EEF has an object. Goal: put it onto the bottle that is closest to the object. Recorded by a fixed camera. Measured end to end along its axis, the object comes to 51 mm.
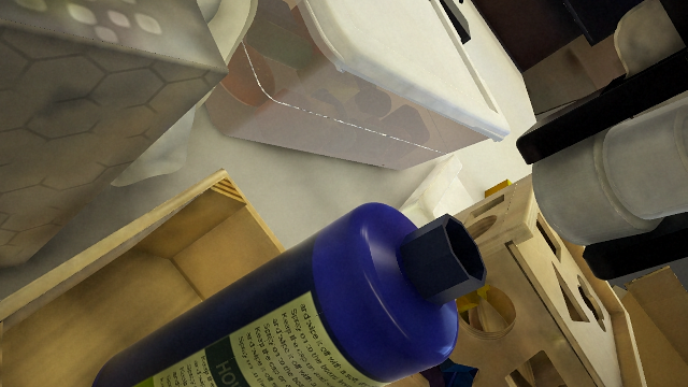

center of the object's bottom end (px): (571, 191)
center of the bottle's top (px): (465, 248)
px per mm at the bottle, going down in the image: 3.7
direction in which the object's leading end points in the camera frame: [-0.46, 0.26, 0.85]
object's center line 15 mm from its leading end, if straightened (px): (631, 161)
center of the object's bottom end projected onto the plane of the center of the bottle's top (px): (465, 244)
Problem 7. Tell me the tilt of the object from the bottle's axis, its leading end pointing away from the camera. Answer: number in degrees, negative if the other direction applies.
30
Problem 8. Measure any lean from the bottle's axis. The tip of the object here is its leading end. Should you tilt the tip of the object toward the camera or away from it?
toward
